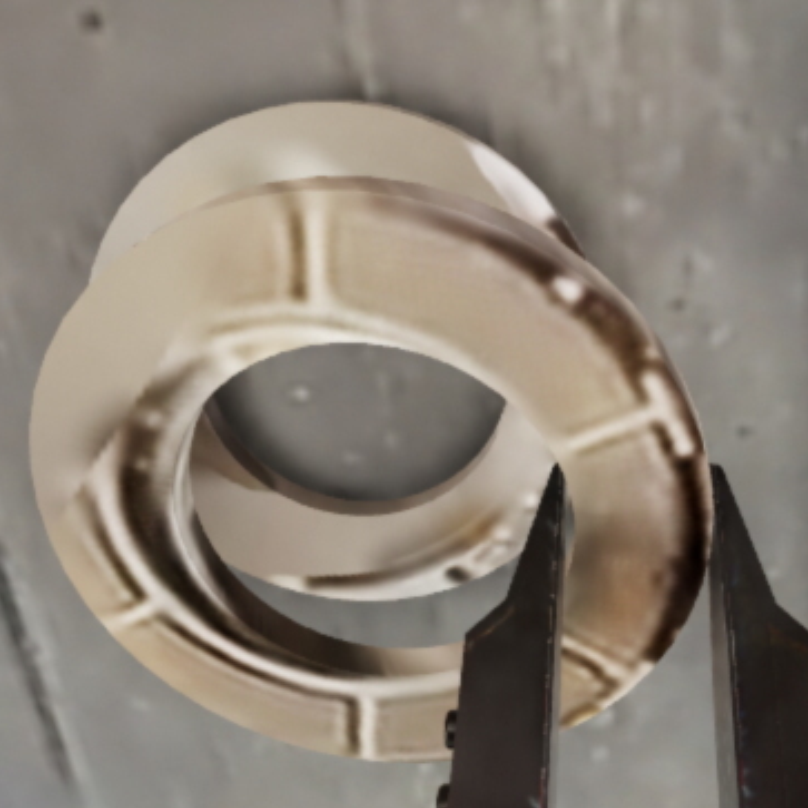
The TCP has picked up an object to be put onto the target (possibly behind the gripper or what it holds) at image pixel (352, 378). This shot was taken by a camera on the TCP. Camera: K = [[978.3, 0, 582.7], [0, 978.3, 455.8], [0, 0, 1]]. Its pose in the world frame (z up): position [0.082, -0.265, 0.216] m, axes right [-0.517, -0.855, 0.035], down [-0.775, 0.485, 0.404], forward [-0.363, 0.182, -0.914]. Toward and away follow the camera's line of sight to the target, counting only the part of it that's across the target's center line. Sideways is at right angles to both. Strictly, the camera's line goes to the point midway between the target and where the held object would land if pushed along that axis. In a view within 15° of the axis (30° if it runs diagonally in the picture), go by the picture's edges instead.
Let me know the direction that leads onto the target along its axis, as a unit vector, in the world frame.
[0.00, 0.00, -1.00]
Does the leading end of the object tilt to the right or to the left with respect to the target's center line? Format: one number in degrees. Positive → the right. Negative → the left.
0
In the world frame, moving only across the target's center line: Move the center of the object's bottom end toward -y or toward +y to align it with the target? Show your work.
Move to the right ≈ -13.4 mm, along [-0.84, -0.54, 0.00]
Move away from the viewer ≈ 0.6 mm, along [-0.54, 0.84, 0.00]
y: -13.4 × -0.54 + 0.6 × 0.84 = 7.7 mm
Answer: +y
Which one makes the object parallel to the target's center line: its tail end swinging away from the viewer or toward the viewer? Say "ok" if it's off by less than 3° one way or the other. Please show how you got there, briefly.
If it were straight, the object would be seen about 28° from end-on
It's seen about 36° from end-on
Its tail end leans 36 - 28 = 8° away from the viewer, so its leading end points toward the viewer
Answer: Toward
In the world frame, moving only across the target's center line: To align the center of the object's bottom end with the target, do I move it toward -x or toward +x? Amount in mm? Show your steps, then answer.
Move to the right ≈ -13.4 mm, along [-0.84, -0.54, 0.00]
Move away from the viewer ≈ 0.6 mm, along [-0.54, 0.84, 0.00]
x: -13.4 × -0.84 + 0.6 × -0.54 = 10.9 mm
Answer: 10.9 mm +x
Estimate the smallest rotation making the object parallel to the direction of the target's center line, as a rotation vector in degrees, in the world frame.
[7, 4, 0]
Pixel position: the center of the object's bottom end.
(383, 502)
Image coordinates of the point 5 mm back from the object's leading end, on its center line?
(377, 520)
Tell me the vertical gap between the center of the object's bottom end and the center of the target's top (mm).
44.5
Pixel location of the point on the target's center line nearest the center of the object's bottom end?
(301, 472)
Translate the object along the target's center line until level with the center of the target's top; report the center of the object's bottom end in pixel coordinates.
(417, 403)
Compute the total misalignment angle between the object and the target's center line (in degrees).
8
